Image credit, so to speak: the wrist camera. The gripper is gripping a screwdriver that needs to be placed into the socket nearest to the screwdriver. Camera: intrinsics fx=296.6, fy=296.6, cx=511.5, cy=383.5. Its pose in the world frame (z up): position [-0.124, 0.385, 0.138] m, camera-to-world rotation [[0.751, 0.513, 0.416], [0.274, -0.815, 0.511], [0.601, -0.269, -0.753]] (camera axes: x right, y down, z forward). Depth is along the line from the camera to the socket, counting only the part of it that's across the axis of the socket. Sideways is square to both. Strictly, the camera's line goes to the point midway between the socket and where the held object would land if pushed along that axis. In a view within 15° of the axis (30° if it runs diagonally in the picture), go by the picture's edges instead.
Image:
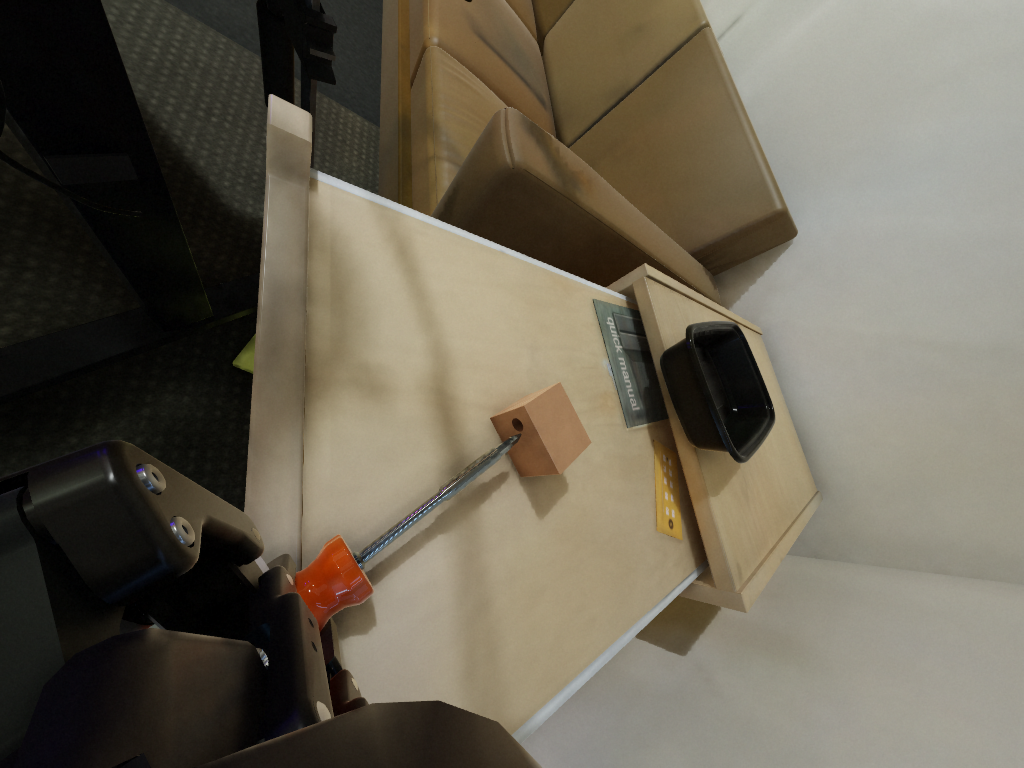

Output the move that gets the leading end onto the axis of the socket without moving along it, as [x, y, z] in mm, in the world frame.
[-4.3, 3.1, -4.2]

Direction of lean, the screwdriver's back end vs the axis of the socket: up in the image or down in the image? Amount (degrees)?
down, 1 deg

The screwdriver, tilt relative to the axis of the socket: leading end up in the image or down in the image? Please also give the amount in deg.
up, 1 deg

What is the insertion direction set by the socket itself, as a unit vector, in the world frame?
[0.58, 0.81, 0.00]

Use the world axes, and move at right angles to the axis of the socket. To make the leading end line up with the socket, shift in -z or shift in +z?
-z
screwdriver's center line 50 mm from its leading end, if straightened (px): (461, 478)
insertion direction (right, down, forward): [0.66, -0.37, 0.66]

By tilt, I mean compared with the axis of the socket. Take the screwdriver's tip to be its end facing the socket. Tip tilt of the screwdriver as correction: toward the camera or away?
As correction, the tip should be tilted 6° away from the camera.
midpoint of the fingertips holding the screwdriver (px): (282, 609)
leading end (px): (520, 434)
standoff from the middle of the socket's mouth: 4.4 mm
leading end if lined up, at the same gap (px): (513, 428)
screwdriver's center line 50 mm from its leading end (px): (459, 482)

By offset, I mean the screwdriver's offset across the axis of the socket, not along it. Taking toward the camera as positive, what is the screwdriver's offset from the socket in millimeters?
2.8 mm
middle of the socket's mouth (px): (517, 424)

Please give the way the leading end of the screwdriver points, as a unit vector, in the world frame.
[0.54, 0.83, 0.09]
